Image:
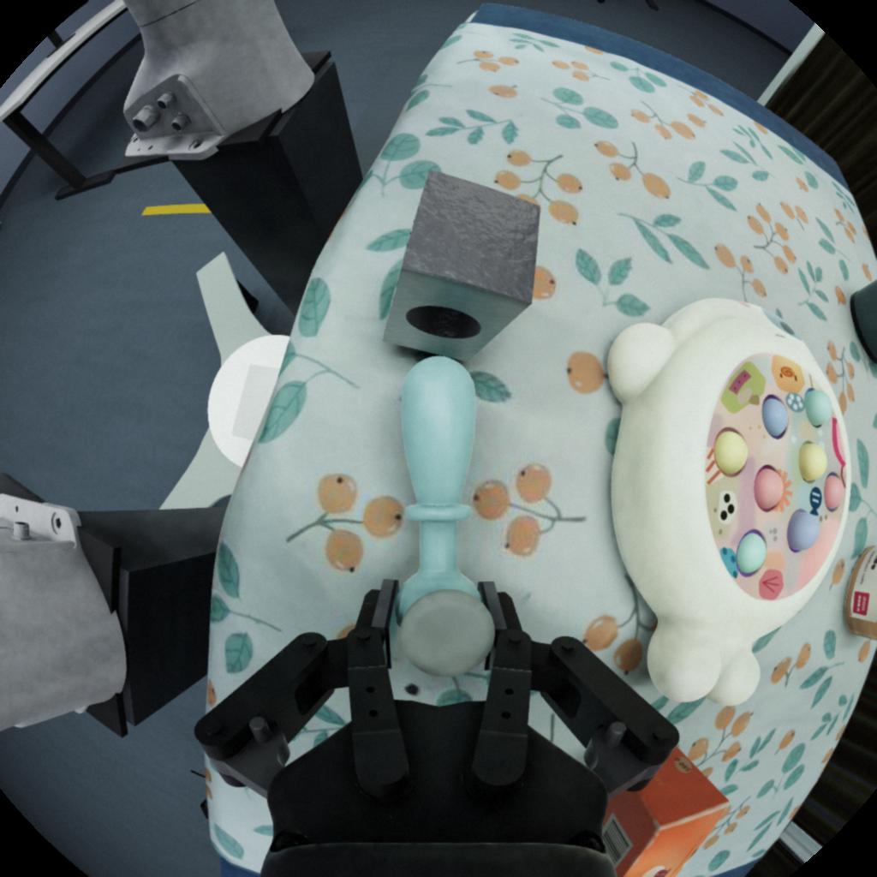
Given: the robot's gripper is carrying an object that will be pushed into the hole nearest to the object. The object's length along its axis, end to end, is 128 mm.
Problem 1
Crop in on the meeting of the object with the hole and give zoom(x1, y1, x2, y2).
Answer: zoom(180, 250, 550, 620)
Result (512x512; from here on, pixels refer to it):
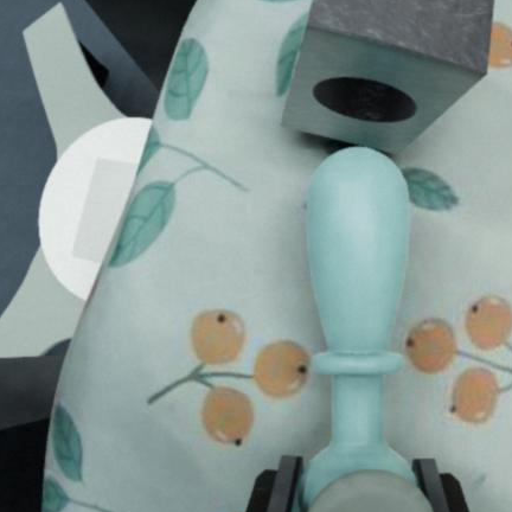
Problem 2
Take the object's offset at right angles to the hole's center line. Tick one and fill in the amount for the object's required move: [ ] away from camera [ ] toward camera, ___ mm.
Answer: Toward camera, 8.7 mm
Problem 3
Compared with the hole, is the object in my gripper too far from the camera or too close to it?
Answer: It's too far from the camera.
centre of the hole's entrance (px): (364, 101)
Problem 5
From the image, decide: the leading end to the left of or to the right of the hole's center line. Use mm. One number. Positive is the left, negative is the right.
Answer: -0.9
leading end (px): (358, 149)
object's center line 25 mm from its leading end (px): (357, 225)
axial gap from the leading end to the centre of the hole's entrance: 13.1 mm
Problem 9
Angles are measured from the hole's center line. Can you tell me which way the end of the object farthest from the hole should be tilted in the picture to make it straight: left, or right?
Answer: Left
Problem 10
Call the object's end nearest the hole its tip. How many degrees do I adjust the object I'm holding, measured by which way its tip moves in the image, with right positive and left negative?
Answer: 10°
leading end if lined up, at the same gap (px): (357, 139)
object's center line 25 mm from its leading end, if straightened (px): (343, 224)
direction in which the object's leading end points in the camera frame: [0.01, -0.99, 0.13]
